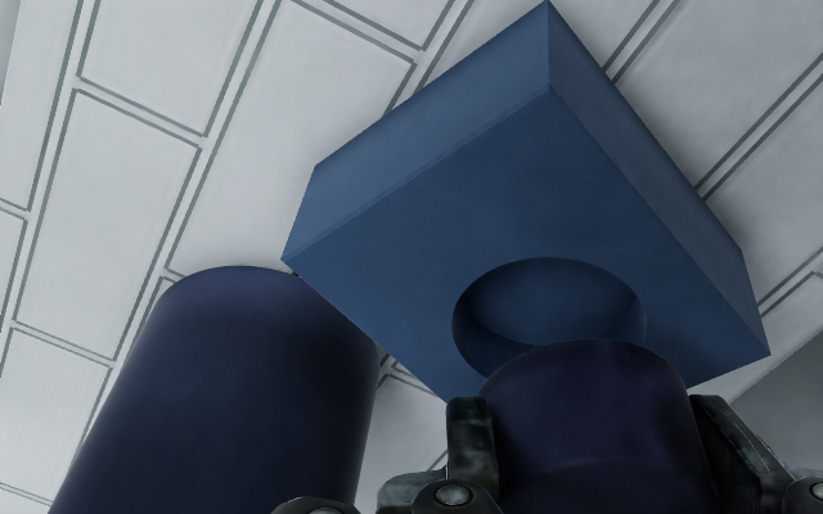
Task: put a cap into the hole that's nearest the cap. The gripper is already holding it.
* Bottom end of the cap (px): [578, 406]
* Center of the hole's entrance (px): [547, 330]
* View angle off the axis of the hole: 45°
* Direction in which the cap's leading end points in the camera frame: [0.01, -0.67, 0.74]
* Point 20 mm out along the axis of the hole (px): [548, 399]
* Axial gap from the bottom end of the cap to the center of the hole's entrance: 22.5 mm
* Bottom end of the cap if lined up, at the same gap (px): [548, 408]
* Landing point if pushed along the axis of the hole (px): [574, 327]

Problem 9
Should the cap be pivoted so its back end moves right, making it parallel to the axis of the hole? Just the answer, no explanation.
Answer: No

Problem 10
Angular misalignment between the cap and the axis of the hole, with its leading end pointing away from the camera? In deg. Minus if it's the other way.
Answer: -3

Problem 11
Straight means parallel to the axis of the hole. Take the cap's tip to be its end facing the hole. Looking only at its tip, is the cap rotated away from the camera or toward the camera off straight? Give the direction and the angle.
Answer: Toward the camera, 3°

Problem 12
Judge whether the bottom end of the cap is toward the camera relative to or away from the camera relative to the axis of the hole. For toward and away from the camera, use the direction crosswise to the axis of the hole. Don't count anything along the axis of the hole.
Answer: Toward
